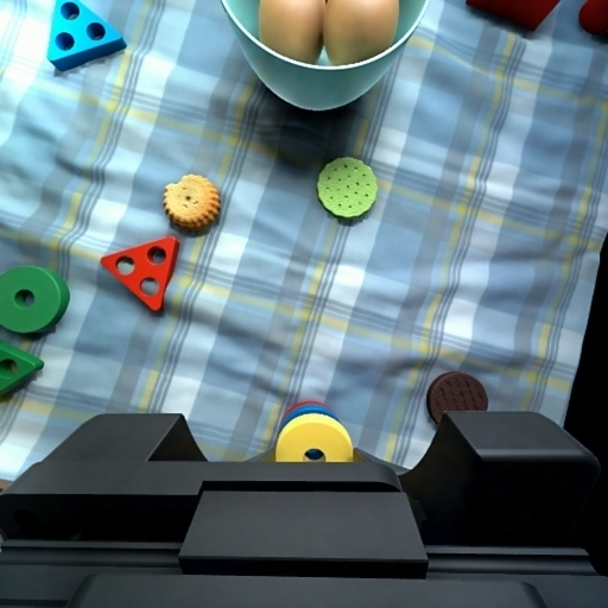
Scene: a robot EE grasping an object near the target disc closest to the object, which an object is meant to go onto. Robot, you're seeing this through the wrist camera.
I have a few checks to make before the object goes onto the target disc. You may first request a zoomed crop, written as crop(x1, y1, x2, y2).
crop(210, 350, 380, 520)
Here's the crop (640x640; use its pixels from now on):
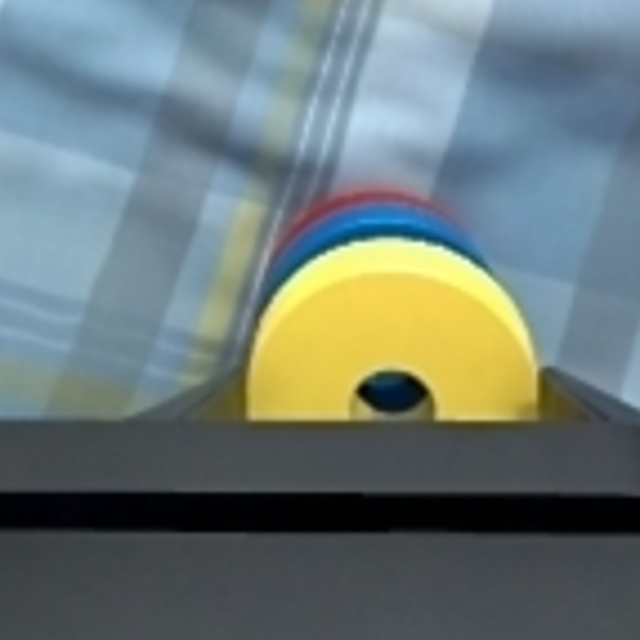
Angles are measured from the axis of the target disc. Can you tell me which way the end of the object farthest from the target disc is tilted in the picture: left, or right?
Left
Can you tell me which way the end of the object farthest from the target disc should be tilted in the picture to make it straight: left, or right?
Right
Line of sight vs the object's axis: 34°
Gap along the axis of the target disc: 16 mm
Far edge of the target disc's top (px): (404, 479)
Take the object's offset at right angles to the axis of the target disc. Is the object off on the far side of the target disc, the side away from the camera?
No
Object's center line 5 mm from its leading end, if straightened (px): (395, 392)
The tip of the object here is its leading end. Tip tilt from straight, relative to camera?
5° toward the camera.
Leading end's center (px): (392, 374)
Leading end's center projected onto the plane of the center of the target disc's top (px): (384, 323)
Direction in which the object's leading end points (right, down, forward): [0.03, -0.08, 1.00]
